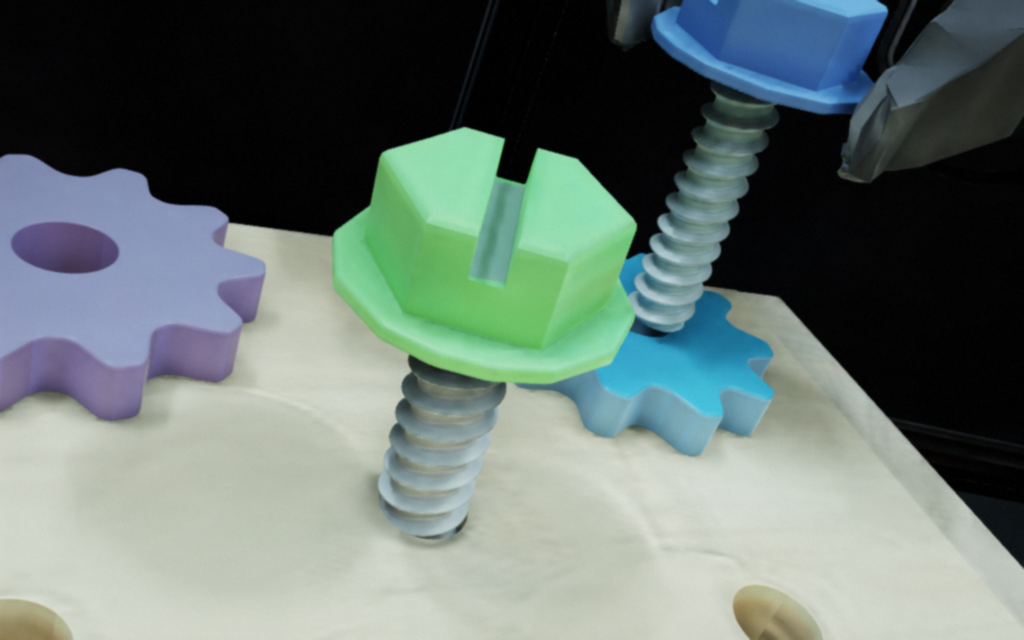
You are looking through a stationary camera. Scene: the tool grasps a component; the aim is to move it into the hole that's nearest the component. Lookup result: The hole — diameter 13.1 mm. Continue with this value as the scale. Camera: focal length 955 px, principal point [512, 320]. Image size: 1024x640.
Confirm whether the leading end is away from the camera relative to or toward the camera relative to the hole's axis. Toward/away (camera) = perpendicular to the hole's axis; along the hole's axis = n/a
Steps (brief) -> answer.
Leading end at [653, 315], hole at [636, 314]
Gap along the axis ≈ 1.6 mm
Pushed straight in, it lands at [650, 322]
Its miss has a component of 2.2 px toward the camera
Scale that way ≈ 2.54 px/mm
Offset = 2.2 / 2.54 = 0.9 mm
Final answer: toward

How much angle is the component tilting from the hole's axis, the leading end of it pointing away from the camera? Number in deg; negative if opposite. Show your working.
If it were straight, the component would be seen about 64° from end-on
It's seen about 59° from end-on
Its top leans 64 - 59 = 5° toward the camera, so its leading end points away from the camera
Final answer: 5
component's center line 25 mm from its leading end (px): [704, 190]
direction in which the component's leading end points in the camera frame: [-0.25, 0.80, 0.55]
